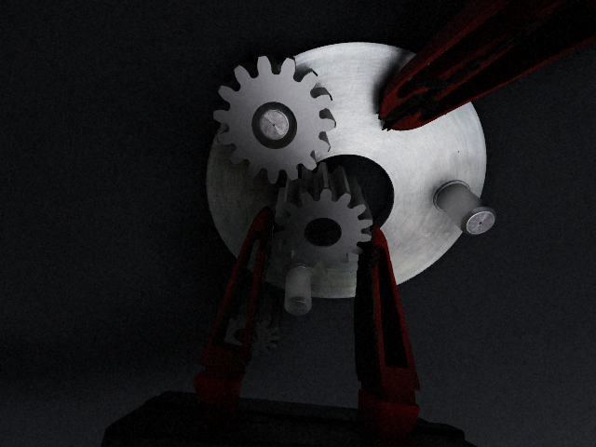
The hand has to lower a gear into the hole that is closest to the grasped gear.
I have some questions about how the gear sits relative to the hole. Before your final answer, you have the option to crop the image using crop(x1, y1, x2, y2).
crop(210, 30, 480, 300)
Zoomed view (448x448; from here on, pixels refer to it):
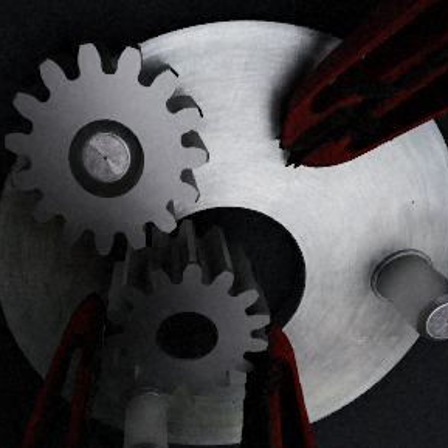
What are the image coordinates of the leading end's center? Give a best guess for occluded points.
[182, 285]
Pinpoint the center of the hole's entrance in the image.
[220, 289]
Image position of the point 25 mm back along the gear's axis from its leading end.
[186, 336]
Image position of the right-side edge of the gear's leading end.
[254, 270]
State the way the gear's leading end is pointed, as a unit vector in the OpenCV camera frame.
[0.03, -0.58, 0.81]
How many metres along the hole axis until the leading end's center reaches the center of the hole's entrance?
0.003 m
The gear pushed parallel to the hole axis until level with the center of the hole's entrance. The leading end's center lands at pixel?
[182, 281]
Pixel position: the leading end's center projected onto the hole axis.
[221, 293]
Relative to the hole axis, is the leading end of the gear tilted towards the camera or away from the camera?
Towards
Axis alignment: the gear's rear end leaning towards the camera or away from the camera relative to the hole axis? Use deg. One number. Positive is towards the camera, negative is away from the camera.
-3.1
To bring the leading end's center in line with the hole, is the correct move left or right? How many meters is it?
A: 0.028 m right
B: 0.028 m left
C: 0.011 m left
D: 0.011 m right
D
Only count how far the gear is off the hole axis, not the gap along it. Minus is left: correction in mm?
11 mm
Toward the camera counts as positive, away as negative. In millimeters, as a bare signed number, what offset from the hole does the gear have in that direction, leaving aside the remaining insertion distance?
5
